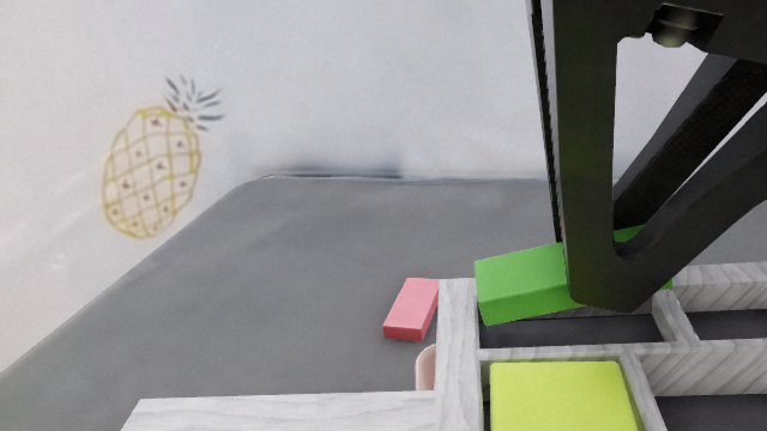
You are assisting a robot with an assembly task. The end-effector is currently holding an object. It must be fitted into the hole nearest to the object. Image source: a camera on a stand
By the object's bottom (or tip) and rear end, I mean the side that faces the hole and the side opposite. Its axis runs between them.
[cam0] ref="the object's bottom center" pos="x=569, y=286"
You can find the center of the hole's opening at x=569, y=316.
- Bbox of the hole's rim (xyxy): [475, 288, 680, 347]
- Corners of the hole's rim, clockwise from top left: x=475, y=296, x=654, y=288, x=680, y=340, x=477, y=347
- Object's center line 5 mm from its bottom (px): x=565, y=269
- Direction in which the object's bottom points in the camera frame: [0.30, 0.86, 0.41]
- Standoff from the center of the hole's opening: 8.7 mm
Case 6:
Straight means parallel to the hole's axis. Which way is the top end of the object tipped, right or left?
It's tipped left.
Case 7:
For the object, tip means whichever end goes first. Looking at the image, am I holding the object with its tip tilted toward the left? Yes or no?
No
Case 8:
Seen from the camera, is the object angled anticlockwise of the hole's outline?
Yes
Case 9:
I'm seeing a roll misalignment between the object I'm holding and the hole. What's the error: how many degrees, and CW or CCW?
2° CCW
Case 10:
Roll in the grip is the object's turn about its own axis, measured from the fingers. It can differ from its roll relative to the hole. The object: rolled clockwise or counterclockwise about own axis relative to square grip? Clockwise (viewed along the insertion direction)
Counterclockwise
